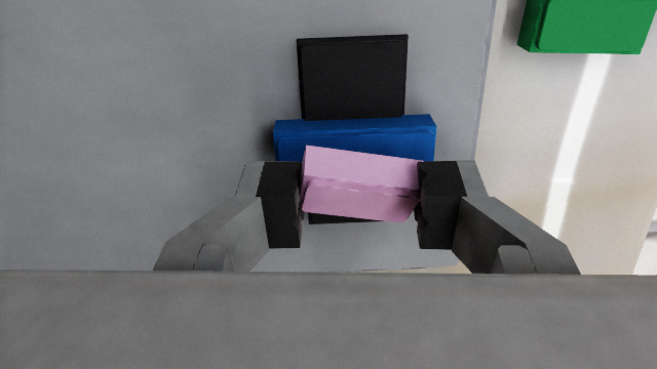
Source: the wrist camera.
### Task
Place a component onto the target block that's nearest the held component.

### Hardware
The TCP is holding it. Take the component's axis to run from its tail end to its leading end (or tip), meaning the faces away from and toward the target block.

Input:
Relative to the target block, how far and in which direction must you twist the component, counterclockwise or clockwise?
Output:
Twist it 12° counterclockwise.

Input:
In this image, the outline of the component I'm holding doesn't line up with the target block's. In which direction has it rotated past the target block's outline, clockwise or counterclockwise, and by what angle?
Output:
Clockwise, 12°.

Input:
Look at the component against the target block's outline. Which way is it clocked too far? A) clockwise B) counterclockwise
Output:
A

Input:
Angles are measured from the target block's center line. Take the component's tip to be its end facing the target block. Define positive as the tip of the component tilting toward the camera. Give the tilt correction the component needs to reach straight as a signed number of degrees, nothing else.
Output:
-26

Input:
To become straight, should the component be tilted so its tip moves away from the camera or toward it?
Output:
It should be tilted so its tip moves away from the camera.

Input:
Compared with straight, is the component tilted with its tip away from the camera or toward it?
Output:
It's tilted with its tip toward the camera.

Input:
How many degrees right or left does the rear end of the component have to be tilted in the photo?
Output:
7° right.

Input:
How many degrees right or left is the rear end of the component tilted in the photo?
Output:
7° left.

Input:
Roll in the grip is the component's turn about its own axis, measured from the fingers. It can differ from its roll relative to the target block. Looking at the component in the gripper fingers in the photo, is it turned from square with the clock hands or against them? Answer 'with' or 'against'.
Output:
with
